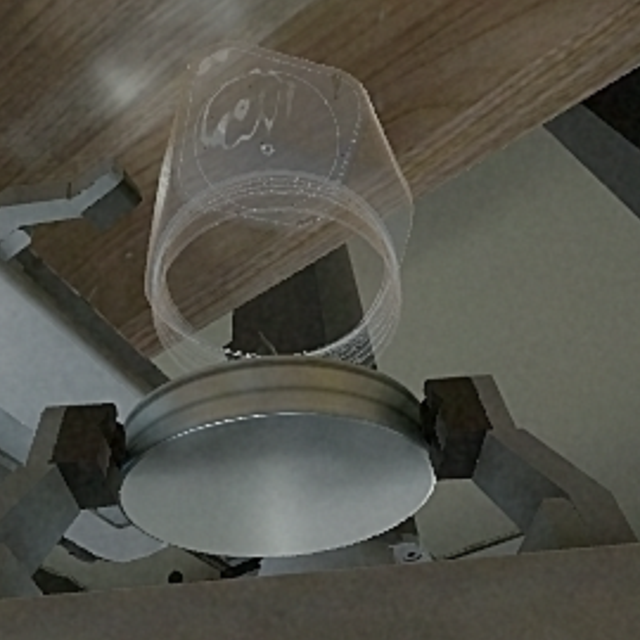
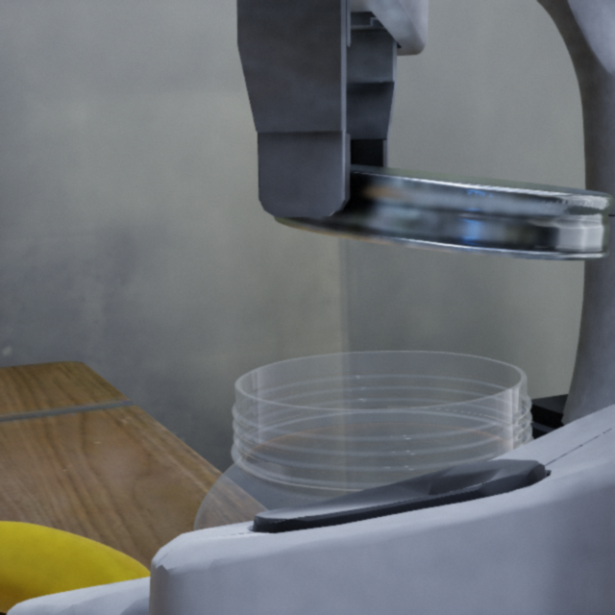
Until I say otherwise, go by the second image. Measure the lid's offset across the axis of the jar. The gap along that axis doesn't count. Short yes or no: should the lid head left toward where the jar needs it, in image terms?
Yes
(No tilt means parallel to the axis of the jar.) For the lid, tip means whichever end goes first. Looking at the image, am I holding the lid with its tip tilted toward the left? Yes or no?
Yes
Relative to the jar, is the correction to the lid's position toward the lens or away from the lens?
Away from the lens
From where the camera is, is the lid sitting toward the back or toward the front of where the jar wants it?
front
